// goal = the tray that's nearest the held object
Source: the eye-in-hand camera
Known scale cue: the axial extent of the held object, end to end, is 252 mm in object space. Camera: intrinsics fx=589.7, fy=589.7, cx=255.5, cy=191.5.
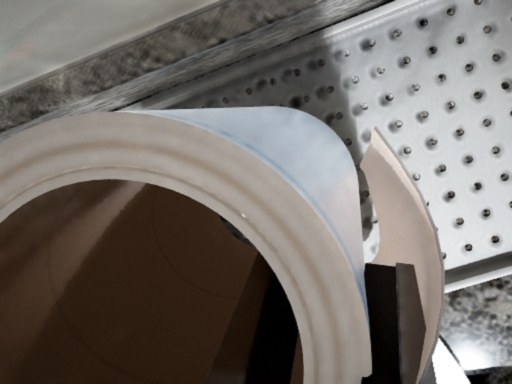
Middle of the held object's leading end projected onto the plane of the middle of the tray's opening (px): (274, 192)
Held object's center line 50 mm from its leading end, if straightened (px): (261, 204)
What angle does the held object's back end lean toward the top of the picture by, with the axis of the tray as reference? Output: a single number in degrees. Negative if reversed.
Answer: -0.8
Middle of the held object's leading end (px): (273, 193)
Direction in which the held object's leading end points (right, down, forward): [0.16, -0.14, 0.98]
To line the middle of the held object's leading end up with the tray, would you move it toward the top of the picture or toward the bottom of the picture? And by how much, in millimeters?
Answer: 0.0 mm
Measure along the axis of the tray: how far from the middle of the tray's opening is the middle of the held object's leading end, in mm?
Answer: Unclear when looking along the axis: probably 0 to 27 mm. A look from the side would help.
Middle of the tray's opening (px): (294, 193)
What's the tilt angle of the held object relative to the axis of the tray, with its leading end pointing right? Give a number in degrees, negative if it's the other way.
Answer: -0.4
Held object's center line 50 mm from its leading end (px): (261, 206)
